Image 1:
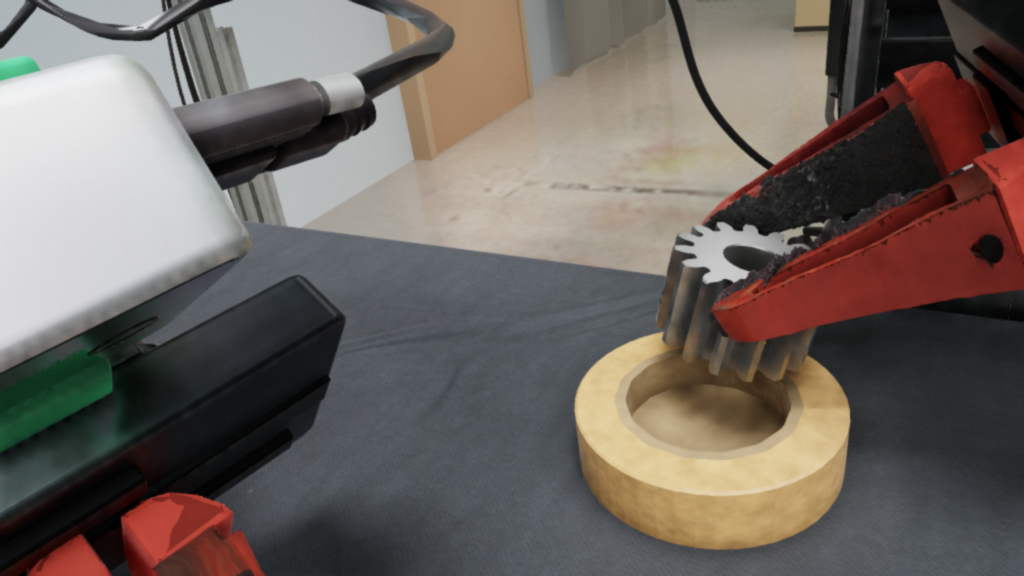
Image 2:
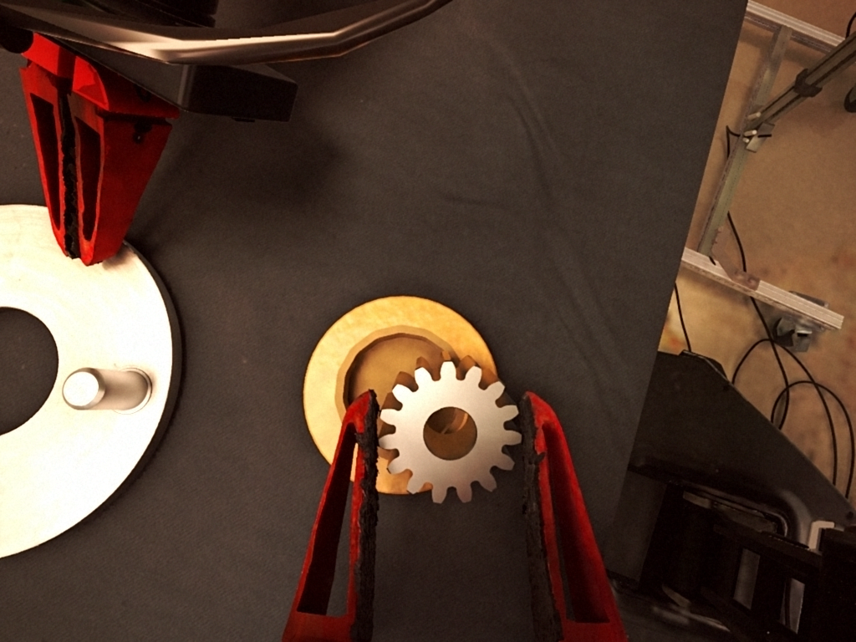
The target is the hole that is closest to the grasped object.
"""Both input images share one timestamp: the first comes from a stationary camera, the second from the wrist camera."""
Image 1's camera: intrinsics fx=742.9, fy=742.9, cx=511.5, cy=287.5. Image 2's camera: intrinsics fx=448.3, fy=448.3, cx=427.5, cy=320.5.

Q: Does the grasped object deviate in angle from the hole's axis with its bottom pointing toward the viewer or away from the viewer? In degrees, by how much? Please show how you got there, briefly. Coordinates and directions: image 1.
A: Bottom at (729, 335)
20 mm back along its center line: (747, 275)
If it were straight, that would be at (730, 273)
The difference has a component of 0.1 px toward the viewer
At about 1.77 px/mm, that's 0.1 / 1.77 = 0.1 mm
Its upper end leans asin(0.1 / 20) = 0° that way
So: 0 degrees
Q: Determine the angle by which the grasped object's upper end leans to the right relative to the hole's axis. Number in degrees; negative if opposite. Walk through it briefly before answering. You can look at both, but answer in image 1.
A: Bottom at (729, 335)
20 mm back along its center line: (747, 275)
If it were straight, that would be at (730, 273)
The difference has a component of 17.5 px to the right
At about 3.87 px/mm, that's 17.5 / 3.87 = 4.5 mm
Its upper end leans asin(4.5 / 20) = 13° that way, so its bottom points to the left
So: 13
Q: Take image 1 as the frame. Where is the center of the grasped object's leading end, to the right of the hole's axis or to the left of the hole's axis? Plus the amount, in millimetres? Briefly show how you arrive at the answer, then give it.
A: Bottom at (729, 335), hole at (706, 397)
Gap along the axis ≈ 10.1 mm
Pushed straight in, it lands at (729, 364)
Its miss has a component of 23.2 px to the right
Scale that way ≈ 3.68 px/mm
Offset = 23.2 / 3.68 = 6.3 mm
So: 6.3 mm right
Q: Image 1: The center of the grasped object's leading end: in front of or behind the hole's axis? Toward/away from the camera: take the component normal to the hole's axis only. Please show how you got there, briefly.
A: Bottom at (729, 335), hole at (706, 397)
Gap along the axis ≈ 10.1 mm
Pushed straight in, it lands at (729, 364)
Its miss has a component of 33.9 px away from the viewer
Scale that way ≈ 2.12 px/mm
Offset = 33.9 / 2.12 = 16.0 mm
So: behind
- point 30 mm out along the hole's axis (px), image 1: (705, 303)
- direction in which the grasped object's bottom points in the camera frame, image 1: [-0.09, 0.84, 0.53]
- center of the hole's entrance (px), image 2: (402, 391)
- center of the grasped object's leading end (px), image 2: (445, 412)
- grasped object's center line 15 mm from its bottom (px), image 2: (448, 423)
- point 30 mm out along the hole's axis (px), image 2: (399, 388)
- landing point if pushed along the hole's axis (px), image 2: (444, 411)
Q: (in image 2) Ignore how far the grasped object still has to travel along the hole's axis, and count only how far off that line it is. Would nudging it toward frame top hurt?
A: No
